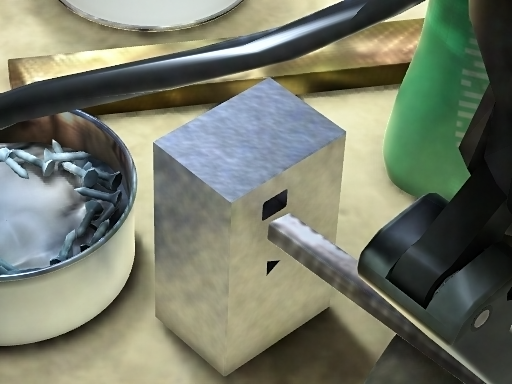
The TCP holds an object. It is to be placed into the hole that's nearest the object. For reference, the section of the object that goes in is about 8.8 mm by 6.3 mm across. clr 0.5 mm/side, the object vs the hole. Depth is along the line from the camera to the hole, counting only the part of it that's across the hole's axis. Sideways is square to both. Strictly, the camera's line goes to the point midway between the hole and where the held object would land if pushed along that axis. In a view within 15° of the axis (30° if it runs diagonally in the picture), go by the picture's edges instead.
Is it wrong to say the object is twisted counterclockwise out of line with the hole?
Yes
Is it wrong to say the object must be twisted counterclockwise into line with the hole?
No
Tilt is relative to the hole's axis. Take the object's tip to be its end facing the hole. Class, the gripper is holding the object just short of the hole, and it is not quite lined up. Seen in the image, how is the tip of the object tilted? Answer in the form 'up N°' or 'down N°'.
down 2°
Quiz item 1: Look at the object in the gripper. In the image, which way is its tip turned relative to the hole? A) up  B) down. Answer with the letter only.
B
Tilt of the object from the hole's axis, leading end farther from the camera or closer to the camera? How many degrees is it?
Farther, 3 deg
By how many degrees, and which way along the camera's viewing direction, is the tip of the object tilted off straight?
3° away from the camera
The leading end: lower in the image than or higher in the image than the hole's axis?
Lower
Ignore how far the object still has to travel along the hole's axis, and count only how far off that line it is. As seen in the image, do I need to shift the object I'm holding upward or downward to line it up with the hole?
upward
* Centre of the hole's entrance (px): (274, 204)
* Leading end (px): (277, 225)
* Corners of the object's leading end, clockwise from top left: (267, 222), (289, 211), (287, 228), (265, 239)
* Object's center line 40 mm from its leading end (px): (377, 297)
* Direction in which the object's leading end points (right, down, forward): [-0.67, -0.48, 0.56]
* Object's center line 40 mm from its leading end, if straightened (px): (377, 302)
